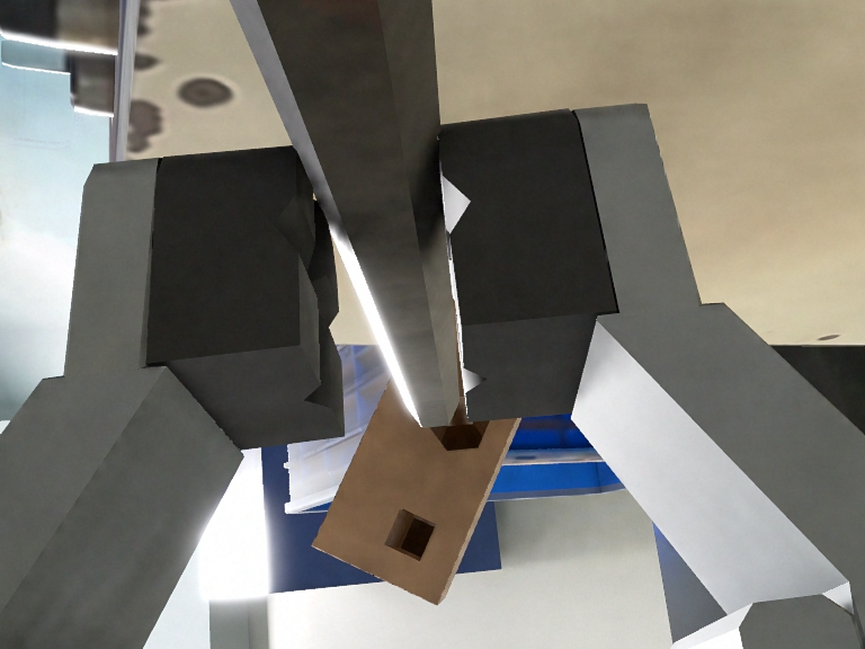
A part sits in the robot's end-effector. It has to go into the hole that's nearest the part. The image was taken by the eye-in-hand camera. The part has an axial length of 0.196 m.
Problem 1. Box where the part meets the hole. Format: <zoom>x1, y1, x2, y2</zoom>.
<zoom>330, 340, 520, 530</zoom>
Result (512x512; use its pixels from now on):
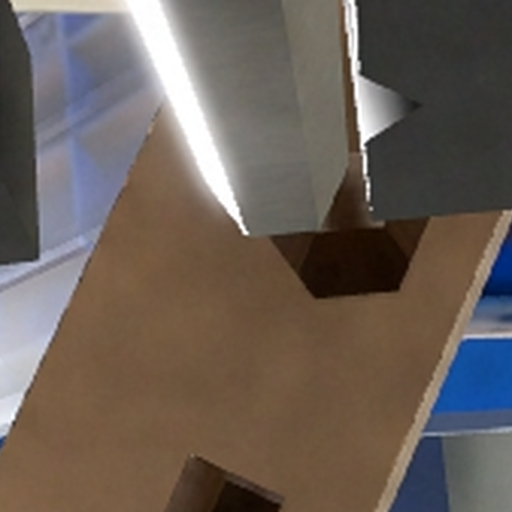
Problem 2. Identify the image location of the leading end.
[277, 171]
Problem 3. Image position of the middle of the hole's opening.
[347, 224]
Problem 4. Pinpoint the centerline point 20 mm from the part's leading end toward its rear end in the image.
[264, 118]
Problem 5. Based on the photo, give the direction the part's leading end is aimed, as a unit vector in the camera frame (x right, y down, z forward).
[0.04, 0.26, 0.97]
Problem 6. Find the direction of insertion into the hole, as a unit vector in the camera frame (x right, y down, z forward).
[0.05, 0.27, 0.96]
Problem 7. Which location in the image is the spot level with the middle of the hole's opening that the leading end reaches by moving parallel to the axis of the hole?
[287, 204]
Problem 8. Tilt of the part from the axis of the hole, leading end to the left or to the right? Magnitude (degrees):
0.6° left
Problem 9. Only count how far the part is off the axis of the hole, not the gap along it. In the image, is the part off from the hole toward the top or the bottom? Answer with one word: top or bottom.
top
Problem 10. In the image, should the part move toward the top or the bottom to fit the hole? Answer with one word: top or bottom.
bottom
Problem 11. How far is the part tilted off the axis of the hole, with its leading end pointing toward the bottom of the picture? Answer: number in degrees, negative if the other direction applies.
-0.8
